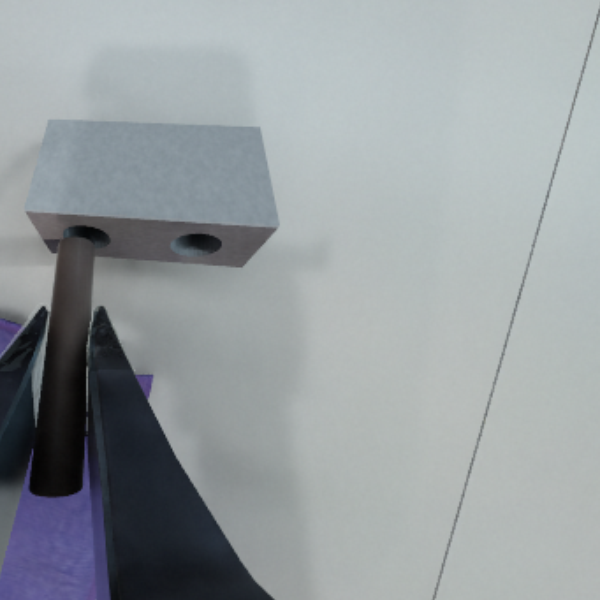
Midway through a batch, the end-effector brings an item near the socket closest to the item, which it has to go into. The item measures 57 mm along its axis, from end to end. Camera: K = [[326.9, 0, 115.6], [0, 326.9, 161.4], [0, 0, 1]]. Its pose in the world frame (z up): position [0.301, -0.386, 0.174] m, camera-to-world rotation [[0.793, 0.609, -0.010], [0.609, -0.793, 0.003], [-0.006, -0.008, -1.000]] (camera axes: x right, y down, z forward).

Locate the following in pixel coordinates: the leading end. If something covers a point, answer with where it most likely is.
(76, 245)
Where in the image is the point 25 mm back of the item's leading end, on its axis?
(69, 329)
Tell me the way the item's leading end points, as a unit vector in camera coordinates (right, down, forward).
[0.01, -0.81, 0.59]
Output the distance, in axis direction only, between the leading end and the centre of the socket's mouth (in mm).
0.8
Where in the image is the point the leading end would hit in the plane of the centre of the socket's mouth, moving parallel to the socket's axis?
(77, 243)
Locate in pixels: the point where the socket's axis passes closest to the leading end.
(86, 240)
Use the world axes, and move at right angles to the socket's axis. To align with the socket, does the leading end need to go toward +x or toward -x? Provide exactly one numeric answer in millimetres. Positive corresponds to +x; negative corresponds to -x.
1.1
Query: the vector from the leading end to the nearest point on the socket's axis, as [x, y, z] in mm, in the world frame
[1.1, 4.4, 4.8]
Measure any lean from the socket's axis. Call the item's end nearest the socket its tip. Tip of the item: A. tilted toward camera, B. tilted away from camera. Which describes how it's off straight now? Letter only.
B
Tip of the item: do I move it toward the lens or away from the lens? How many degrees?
Toward the lens, 2.9°
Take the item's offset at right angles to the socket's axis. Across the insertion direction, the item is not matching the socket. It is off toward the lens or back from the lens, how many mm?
Back from the lens, 6.0 mm.
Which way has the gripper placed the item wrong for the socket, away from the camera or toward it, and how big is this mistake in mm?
Away from the camera, 6.0 mm.
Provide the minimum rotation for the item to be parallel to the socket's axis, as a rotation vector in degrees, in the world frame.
[3, -1, -4]
